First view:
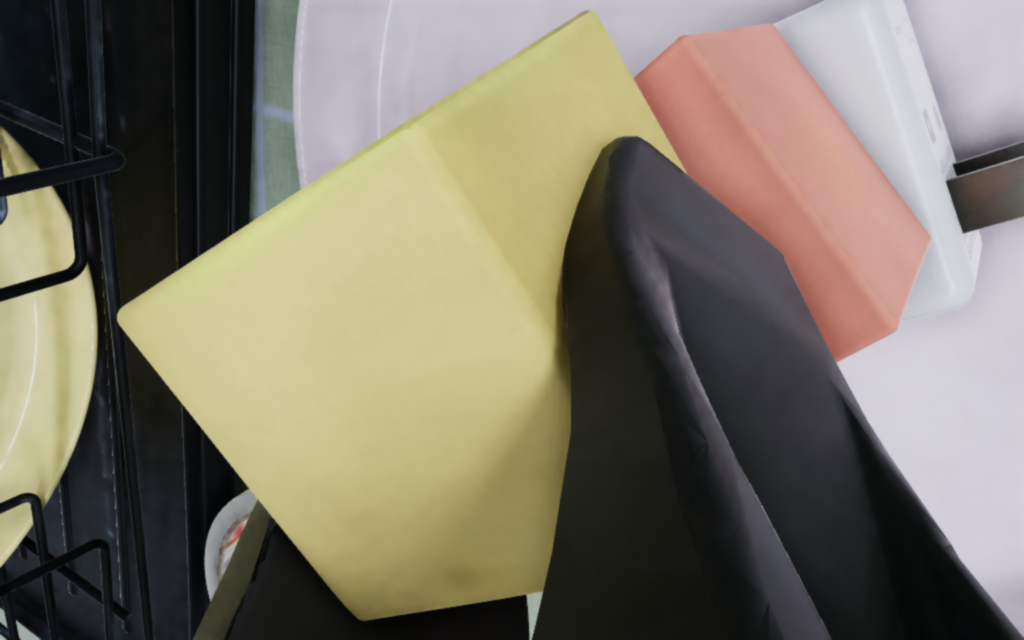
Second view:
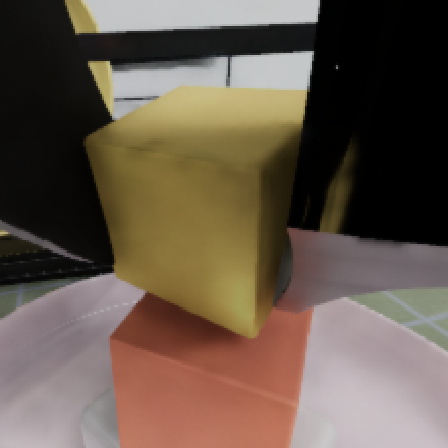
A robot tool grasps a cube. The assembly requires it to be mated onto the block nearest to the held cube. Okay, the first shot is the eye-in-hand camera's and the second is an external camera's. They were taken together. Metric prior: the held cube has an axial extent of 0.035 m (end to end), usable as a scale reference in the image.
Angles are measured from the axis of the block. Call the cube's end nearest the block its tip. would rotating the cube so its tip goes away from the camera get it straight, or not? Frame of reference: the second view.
no
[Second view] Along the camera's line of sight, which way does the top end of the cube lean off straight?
Toward the camera
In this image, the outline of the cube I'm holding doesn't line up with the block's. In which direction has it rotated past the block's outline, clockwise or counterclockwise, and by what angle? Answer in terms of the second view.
Clockwise, 11°.
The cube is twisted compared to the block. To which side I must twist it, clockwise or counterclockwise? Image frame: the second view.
Counterclockwise
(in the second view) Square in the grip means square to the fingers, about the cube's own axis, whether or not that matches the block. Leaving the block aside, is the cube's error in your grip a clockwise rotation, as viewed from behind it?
Yes
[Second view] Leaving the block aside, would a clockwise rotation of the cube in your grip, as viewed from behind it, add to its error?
Yes
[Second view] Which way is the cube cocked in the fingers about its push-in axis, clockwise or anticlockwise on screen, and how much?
clockwise, 11°
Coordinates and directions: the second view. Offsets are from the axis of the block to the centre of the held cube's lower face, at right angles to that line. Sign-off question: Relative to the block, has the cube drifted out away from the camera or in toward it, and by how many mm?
Out away from the camera, 10.9 mm
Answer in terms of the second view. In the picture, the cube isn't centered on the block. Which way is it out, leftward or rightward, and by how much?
Leftward, 1.6 mm
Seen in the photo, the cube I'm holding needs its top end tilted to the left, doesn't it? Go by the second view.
No
